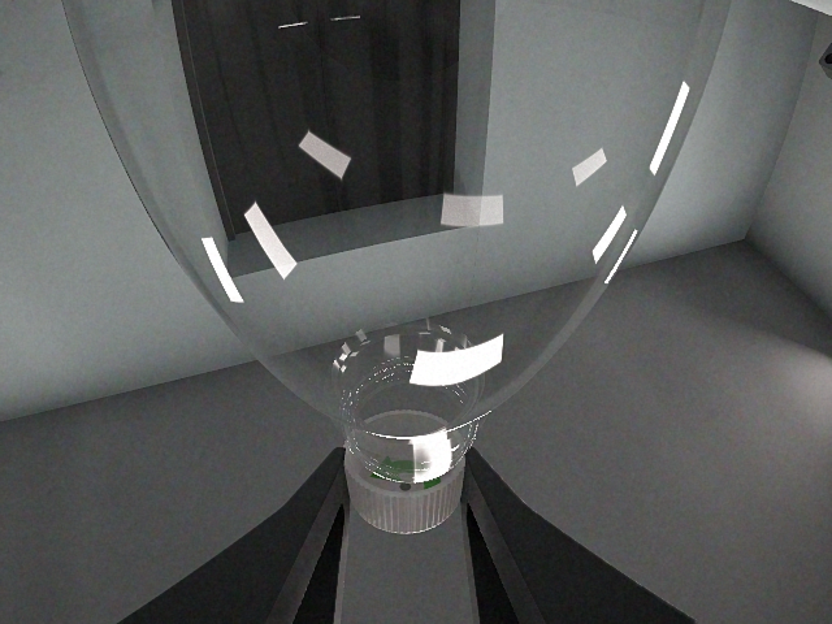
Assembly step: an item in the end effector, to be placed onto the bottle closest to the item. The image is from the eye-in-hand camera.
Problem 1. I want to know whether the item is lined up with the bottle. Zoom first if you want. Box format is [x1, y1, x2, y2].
[310, 300, 520, 510]
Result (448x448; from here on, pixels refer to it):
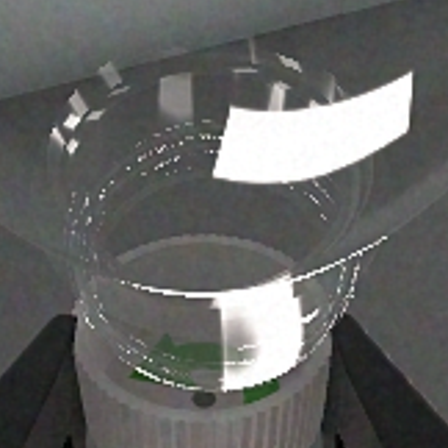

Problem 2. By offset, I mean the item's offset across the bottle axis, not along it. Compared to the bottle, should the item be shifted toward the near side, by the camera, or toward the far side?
Toward the near side, 1.6 mm.

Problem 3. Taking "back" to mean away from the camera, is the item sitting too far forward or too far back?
too far back

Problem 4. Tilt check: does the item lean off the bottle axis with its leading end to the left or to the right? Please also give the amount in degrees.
2° right

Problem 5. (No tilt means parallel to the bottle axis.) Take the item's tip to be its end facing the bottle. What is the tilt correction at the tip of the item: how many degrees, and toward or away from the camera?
17° toward the camera

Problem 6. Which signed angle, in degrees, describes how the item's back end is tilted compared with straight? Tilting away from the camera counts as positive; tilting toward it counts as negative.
-17°

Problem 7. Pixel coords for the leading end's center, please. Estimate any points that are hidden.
(202, 319)

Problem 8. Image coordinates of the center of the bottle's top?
(213, 272)

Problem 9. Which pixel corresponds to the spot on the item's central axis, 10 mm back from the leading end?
(203, 373)

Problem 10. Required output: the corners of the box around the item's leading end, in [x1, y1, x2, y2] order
[70, 234, 335, 423]

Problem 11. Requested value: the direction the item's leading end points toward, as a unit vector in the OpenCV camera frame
[0.01, -0.89, -0.46]

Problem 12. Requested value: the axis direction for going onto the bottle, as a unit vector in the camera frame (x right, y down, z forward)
[-0.01, -0.72, -0.70]

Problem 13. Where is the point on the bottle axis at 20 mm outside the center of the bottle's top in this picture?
(216, 352)

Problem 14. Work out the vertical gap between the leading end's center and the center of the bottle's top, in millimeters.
13.9

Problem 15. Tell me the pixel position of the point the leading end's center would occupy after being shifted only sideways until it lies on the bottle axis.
(215, 330)

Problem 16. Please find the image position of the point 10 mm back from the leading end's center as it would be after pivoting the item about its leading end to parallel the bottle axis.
(204, 354)

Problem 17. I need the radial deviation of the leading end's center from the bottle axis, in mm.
2.2
